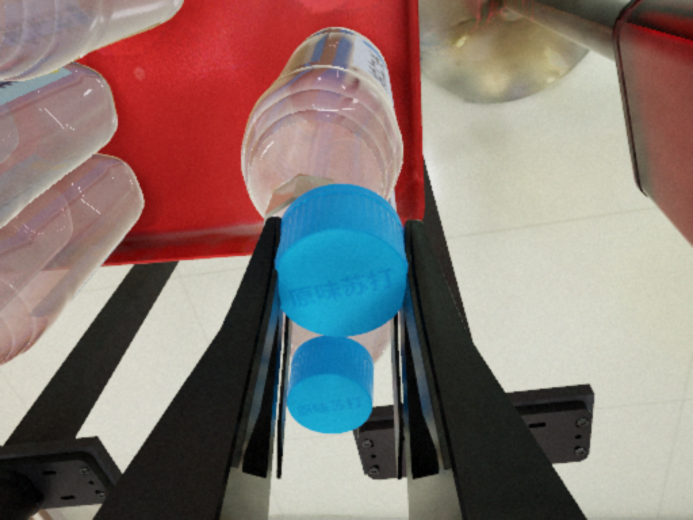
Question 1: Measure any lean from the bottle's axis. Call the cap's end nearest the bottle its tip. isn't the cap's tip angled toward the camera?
yes
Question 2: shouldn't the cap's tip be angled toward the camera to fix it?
no
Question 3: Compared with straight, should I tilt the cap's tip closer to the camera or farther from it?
Farther from the camera.
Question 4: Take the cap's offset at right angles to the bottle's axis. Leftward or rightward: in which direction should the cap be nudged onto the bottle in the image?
Leftward
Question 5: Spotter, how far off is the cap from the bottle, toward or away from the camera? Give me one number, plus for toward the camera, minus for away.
+9.4 mm
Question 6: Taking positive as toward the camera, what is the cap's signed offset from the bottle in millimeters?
+9.4 mm
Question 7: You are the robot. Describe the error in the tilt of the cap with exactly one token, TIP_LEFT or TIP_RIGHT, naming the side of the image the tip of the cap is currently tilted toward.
TIP_LEFT
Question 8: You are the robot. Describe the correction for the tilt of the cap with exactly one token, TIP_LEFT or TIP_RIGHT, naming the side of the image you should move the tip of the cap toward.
TIP_RIGHT
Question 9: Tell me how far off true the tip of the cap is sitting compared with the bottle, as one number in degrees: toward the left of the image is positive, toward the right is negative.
3°
